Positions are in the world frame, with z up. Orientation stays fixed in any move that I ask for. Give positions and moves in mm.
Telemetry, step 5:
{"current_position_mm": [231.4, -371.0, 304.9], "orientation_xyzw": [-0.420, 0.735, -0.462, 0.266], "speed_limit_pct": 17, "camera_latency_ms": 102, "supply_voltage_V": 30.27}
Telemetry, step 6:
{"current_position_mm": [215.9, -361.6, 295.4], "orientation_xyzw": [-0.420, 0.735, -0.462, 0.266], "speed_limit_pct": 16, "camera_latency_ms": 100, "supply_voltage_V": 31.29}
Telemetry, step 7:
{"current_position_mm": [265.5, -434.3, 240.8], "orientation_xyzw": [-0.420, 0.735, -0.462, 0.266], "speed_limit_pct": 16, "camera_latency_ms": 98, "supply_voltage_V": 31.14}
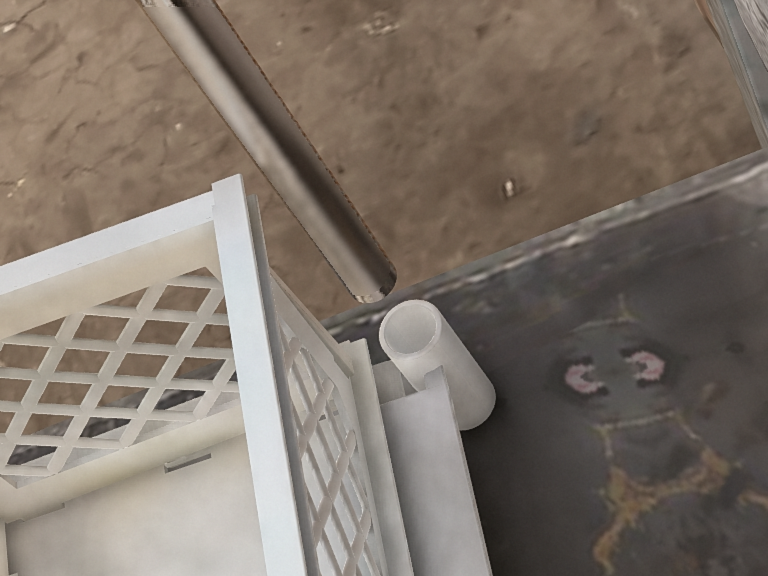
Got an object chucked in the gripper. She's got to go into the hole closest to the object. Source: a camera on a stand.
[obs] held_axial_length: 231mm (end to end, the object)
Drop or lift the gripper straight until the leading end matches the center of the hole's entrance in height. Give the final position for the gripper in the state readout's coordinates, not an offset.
[265.5, -434.3, 221.5]
